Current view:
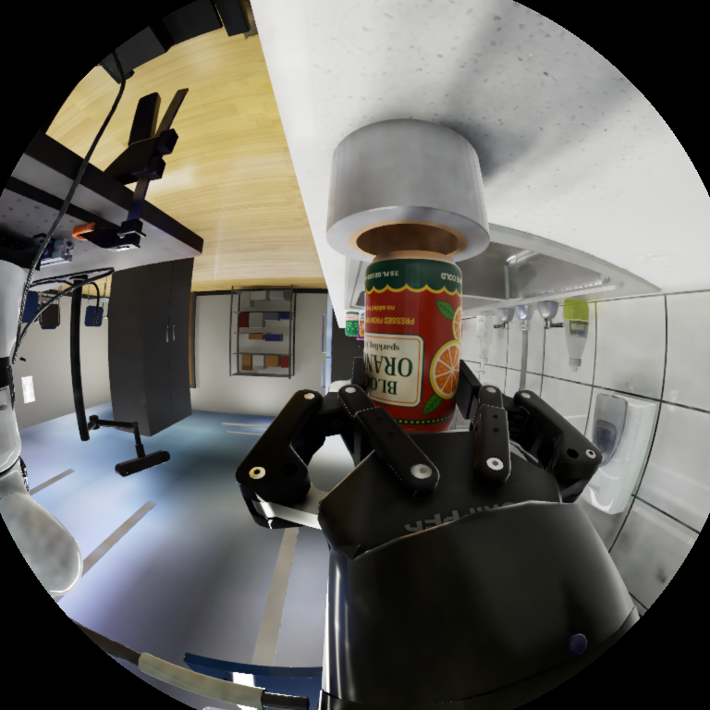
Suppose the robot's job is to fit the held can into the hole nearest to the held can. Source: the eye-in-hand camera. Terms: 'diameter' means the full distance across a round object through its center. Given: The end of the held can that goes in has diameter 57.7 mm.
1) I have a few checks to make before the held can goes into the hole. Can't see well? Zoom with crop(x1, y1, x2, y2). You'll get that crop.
crop(190, 160, 550, 520)
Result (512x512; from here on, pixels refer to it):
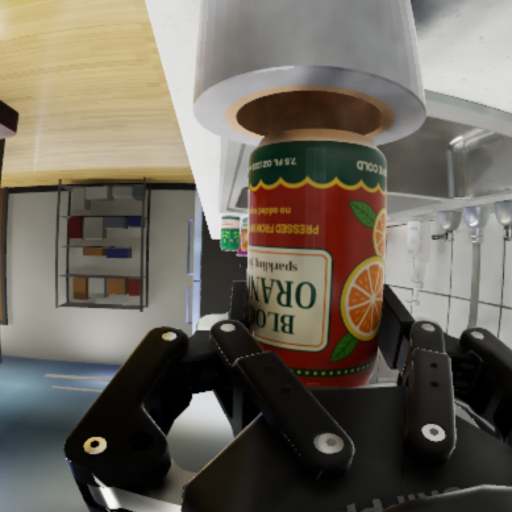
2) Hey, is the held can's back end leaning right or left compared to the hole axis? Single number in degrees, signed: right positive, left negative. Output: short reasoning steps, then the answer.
Leading end at (317, 142)
50 mm back along its center line: (316, 260)
If it were straight, that would be at (316, 260)
The difference has a component of 0.2 px left
At about 2.4 px/mm, that's 0.2 / 2.4 = 0.1 mm
Its back end leans asin(0.1 / 50) = 0° that way
So: 0
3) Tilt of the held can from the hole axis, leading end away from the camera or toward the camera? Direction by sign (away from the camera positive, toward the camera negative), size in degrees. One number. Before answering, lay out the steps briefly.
If it were straight, the held can would be seen about 73° from end-on
It's seen about 77° from end-on
Its back end leans 77 - 73 = 4° away from the camera, so its leading end points toward the camera
So: -4
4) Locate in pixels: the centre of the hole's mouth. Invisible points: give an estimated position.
(309, 120)
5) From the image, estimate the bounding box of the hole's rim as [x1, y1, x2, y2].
[236, 90, 383, 141]
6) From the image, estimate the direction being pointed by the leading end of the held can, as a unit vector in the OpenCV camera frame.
[0.02, -0.99, -0.12]
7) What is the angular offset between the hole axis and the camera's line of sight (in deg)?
70°
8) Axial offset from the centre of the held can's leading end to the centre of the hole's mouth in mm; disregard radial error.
10.0 mm
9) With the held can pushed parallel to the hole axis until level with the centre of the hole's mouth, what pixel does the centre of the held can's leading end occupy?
(317, 120)
